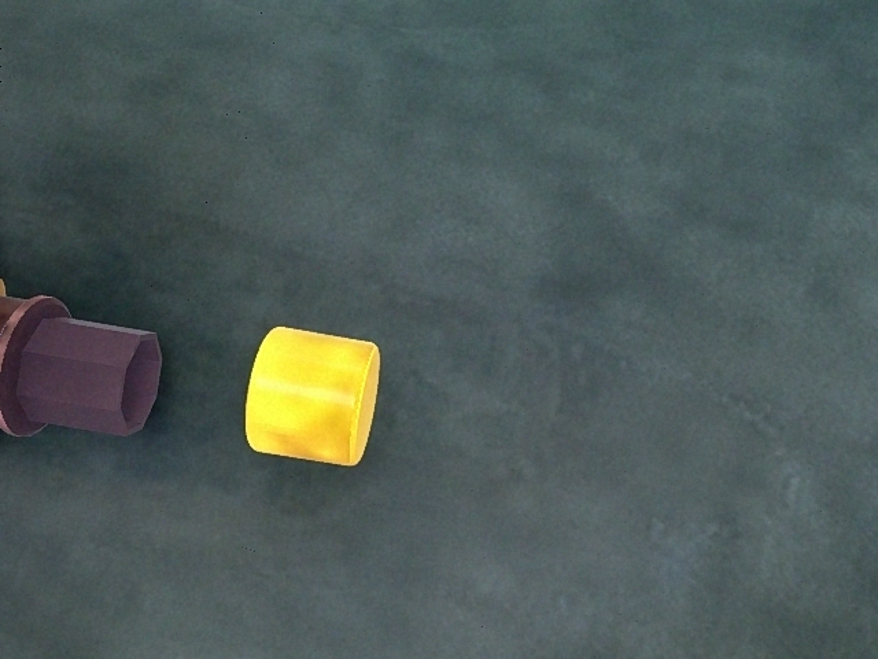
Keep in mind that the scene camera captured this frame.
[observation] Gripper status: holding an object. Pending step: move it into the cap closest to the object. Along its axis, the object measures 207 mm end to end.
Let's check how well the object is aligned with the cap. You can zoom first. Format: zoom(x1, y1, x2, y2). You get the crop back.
zoom(0, 130, 420, 550)
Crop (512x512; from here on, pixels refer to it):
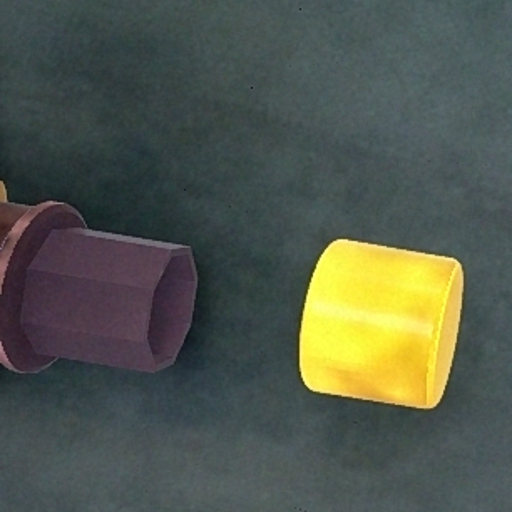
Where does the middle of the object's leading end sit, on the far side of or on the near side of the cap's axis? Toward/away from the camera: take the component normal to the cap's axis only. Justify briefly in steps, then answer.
Leading end at (173,308), cap at (322,313)
Gap along the axis ≈ 24.8 mm
Pushed straight in, it lands at (304,330)
Its miss has a component of 13.6 px to the near side
Scale that way ≈ 1.38 px/mm
Offset = 13.6 / 1.38 = 9.9 mm
So: near side
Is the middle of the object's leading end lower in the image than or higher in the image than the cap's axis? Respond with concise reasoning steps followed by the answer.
Leading end at (173,308), cap at (322,313)
Gap along the axis ≈ 24.8 mm
Pushed straight in, it lands at (304,330)
Its miss has a component of 19.8 px toward the bottom of the picture
Scale that way ≈ 5.36 px/mm
Offset = 19.8 / 5.36 = 3.7 mm
So: lower
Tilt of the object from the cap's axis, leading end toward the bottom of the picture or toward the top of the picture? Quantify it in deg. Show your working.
Leading end at (173,308)
20 mm back along its center line: (67,291)
If it were straight, that would be at (68,291)
The difference has a component of 0.3 px toward the bottom of the picture
At about 5.46 px/mm, that's 0.3 / 5.46 = 0.1 mm
Its tail end leans asin(0.1 / 20) = 0° that way
So: 0°
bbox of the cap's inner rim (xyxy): [300, 247, 341, 378]
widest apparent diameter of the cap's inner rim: 133 px
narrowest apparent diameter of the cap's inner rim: 33 px
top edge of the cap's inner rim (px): (334,247)
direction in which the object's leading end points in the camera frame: [0.99, 0.16, -0.02]
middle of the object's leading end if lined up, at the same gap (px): (197,292)
